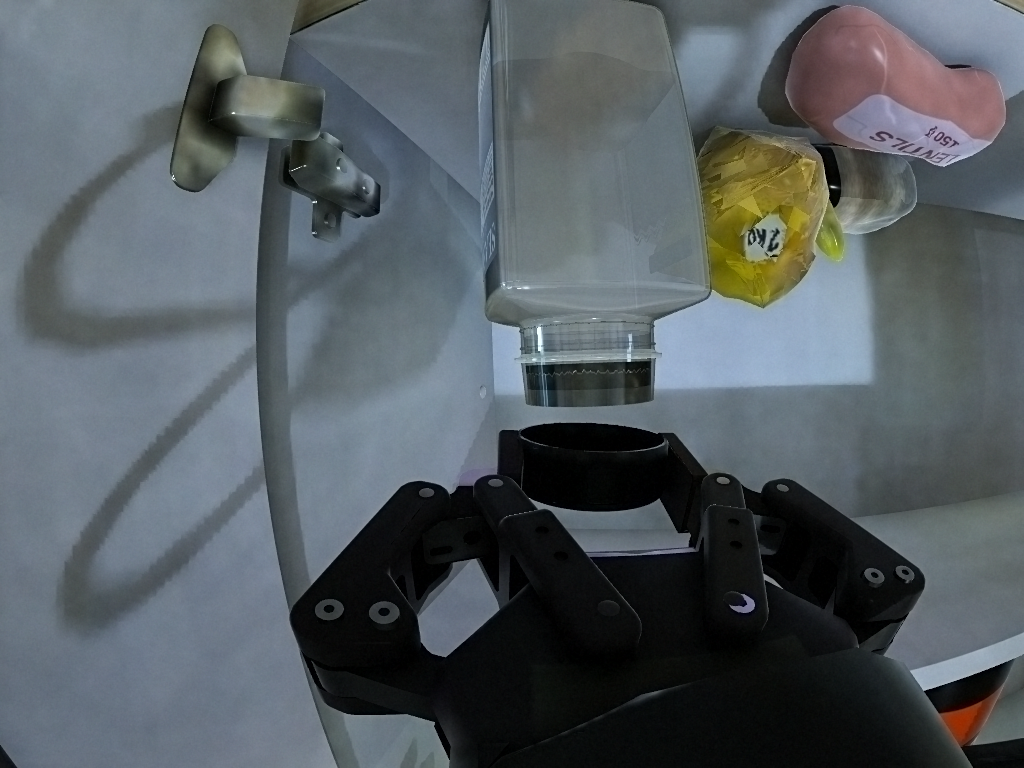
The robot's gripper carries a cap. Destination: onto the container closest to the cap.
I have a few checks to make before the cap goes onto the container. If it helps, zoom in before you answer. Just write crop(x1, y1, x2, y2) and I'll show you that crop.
crop(460, 340, 710, 590)
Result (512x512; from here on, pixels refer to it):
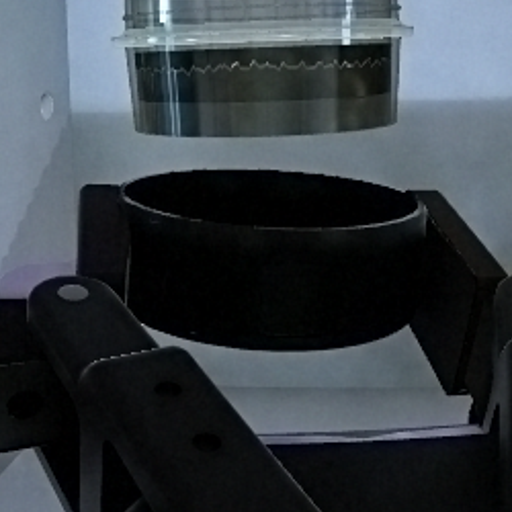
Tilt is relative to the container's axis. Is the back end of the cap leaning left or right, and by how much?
Left, 5°
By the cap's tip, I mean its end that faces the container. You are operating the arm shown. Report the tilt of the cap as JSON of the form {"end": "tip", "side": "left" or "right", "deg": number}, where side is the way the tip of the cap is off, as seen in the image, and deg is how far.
{"end": "tip", "side": "right", "deg": 5}
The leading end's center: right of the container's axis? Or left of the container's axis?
Right
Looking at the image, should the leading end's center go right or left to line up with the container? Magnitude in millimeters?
Left, 1 mm
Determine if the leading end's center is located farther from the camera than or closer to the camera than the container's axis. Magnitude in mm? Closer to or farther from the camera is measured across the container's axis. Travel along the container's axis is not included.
Unclear from this view: probably between 21 mm closer and 1 mm closer. I'd look again from closer, or from another side.
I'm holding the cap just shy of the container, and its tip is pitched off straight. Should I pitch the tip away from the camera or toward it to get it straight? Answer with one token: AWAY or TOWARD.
AWAY
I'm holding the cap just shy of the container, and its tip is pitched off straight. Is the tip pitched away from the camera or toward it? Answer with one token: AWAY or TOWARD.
TOWARD
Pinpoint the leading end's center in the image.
(271, 194)
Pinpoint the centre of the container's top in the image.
(265, 125)
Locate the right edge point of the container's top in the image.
(396, 120)
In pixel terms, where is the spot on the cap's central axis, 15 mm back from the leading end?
(265, 277)
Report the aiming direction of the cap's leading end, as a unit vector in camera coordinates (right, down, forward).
[0.03, -1.00, -0.08]
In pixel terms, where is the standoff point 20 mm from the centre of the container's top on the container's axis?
(268, 231)
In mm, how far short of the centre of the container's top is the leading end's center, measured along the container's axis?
11 mm
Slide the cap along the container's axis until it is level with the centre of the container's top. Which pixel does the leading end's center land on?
(269, 130)
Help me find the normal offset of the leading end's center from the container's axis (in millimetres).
11 mm
